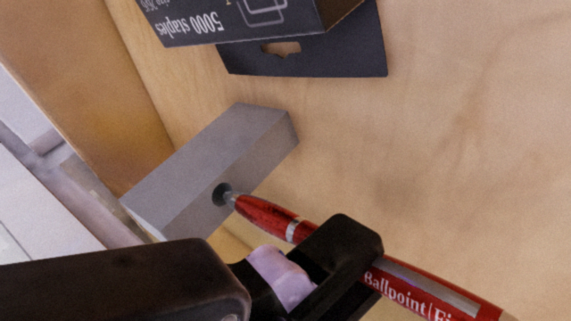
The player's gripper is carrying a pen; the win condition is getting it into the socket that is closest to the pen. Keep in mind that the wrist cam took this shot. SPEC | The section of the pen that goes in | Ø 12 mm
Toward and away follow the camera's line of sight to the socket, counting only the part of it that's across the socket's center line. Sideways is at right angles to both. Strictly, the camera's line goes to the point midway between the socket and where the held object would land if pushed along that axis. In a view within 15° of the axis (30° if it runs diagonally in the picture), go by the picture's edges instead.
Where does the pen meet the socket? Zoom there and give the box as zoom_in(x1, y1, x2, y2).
zoom_in(190, 150, 300, 260)
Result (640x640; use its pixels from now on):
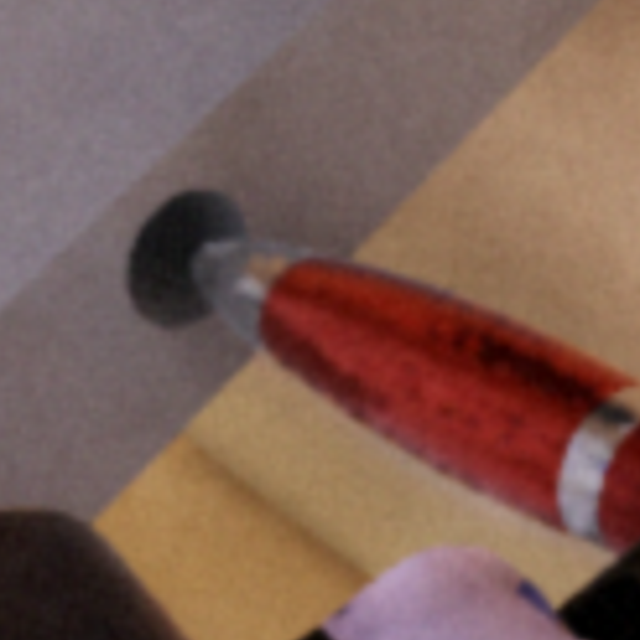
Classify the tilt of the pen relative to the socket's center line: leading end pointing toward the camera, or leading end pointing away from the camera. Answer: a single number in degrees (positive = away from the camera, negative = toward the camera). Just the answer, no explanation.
+5
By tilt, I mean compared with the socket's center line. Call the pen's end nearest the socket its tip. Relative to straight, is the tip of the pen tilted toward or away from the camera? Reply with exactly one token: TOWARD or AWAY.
AWAY
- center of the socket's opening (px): [189, 259]
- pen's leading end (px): [208, 262]
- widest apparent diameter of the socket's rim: 148 px
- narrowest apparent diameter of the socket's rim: 109 px
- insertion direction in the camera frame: [-0.72, -0.22, 0.66]
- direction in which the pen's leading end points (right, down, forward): [-0.67, -0.20, 0.71]
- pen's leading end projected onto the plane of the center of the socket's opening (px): [189, 253]
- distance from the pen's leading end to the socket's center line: 0.5 mm
